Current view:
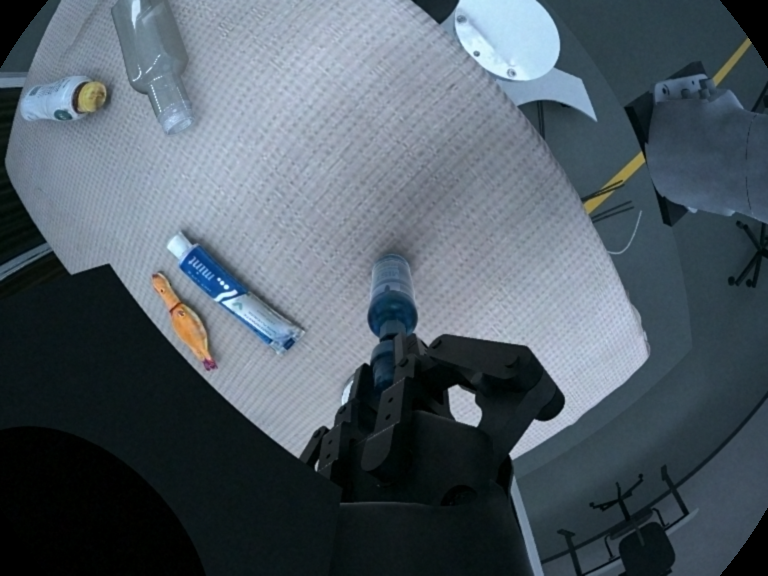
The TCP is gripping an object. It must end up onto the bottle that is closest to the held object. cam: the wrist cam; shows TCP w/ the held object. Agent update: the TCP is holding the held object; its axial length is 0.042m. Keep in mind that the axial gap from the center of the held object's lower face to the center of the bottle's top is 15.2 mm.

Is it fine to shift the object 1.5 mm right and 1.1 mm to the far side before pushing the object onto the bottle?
No. Swing the object's rear end 10 degrees to the far side, pivoting on its leading end. Then make that move, and slide it straight on.

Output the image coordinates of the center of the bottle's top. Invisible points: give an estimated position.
x=393, y=344

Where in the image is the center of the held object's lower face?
x=390, y=356

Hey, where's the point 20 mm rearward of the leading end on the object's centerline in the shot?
x=390, y=372

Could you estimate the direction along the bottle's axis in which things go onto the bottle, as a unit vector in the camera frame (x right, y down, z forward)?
[0.02, -0.42, 0.91]

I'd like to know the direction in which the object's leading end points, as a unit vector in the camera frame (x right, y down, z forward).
[0.04, -0.25, 0.97]

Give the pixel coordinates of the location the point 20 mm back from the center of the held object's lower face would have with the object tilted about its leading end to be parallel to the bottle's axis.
x=390, y=377

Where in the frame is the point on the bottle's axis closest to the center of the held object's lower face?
x=393, y=357

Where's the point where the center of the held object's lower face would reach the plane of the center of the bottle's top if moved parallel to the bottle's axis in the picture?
x=390, y=342
